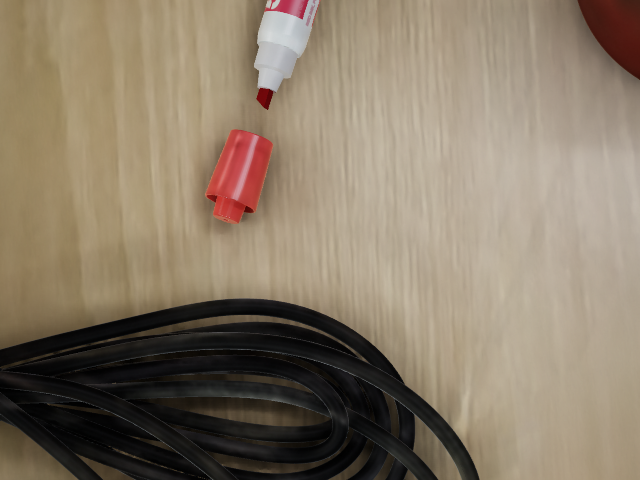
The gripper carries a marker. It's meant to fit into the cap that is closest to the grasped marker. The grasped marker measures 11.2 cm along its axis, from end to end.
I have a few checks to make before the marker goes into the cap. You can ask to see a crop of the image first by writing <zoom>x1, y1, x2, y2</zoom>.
<zoom>170, 20, 350, 200</zoom>
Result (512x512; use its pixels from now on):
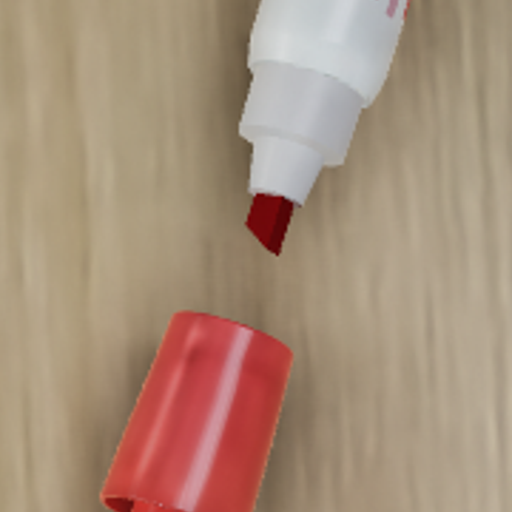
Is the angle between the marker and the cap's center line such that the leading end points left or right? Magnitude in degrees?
1 deg right
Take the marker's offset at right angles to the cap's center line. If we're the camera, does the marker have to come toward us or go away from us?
away from us
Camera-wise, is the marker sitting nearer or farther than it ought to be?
nearer
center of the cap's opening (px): [234, 334]
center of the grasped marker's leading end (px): [264, 251]
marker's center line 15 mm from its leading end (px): [301, 130]
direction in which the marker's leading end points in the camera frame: [-0.28, 0.95, -0.14]
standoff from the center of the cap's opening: 0.009 m
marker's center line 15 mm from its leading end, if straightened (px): [304, 130]
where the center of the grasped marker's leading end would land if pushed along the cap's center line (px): [240, 323]
